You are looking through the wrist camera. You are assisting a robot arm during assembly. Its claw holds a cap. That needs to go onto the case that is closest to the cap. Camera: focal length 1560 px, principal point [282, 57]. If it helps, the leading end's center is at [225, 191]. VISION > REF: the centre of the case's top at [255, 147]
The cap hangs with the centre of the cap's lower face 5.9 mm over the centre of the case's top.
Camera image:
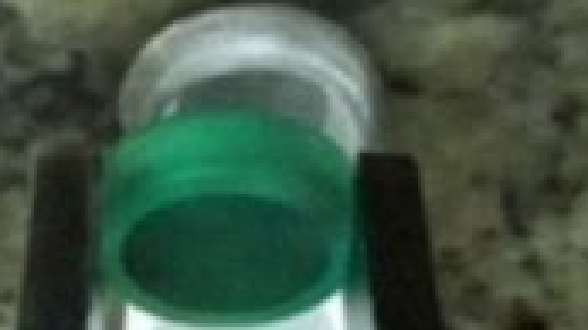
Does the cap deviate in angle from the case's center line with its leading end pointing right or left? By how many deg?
right, 2°

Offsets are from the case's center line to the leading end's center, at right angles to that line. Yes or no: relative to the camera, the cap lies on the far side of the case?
Yes

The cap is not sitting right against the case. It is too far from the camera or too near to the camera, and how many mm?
Too far from the camera, by 1.1 mm.

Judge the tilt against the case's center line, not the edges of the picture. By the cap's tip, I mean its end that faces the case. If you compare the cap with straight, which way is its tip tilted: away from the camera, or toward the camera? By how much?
Toward the camera, 6 degrees

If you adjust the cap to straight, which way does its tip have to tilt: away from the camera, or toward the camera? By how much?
Away from the camera, 6 degrees
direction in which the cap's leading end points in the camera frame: [-0.03, -0.74, 0.67]
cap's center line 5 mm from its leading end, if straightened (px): [226, 223]
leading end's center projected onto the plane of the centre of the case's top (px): [224, 155]
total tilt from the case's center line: 7°
